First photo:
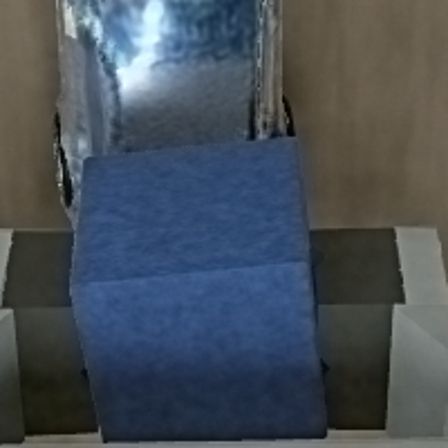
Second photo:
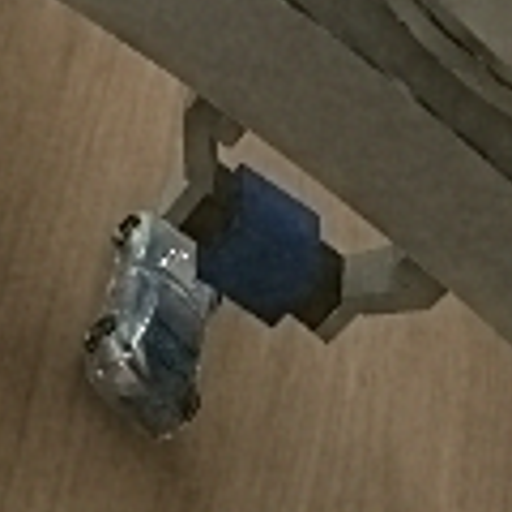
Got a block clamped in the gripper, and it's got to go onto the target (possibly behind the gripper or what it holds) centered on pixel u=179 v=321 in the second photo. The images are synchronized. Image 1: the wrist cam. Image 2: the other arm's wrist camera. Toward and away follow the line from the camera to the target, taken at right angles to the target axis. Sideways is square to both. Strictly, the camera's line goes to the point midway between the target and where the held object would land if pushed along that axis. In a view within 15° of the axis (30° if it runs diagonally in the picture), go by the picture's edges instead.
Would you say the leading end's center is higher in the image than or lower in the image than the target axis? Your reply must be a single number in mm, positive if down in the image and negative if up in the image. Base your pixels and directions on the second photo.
-3
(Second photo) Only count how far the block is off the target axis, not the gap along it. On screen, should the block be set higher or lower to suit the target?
lower
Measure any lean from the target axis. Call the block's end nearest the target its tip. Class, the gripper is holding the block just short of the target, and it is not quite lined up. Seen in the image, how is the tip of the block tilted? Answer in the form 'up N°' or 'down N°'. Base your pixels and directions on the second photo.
down 9°
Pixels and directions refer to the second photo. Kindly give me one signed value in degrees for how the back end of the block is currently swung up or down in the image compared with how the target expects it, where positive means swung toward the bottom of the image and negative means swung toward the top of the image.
-9°
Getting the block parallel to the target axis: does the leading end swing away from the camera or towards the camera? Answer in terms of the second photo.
towards
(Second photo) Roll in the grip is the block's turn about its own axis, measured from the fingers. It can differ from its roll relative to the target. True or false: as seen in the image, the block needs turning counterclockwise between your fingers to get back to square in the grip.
False
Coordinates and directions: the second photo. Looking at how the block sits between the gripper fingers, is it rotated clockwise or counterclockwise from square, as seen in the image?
Counterclockwise
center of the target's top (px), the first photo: (186, 125)
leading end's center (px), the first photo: (203, 231)
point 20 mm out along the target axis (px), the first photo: (211, 215)
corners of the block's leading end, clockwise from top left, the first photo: (81, 155), (298, 133), (317, 303), (115, 323)
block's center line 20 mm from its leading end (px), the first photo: (203, 338)
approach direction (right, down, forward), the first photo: [-0.22, -0.59, 0.78]
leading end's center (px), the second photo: (234, 271)
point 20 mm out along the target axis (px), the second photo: (225, 290)
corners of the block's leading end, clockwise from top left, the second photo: (196, 214), (273, 265), (272, 330), (193, 277)
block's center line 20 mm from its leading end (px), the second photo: (272, 229)
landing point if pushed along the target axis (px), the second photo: (176, 311)
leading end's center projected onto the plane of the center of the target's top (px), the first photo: (171, 113)
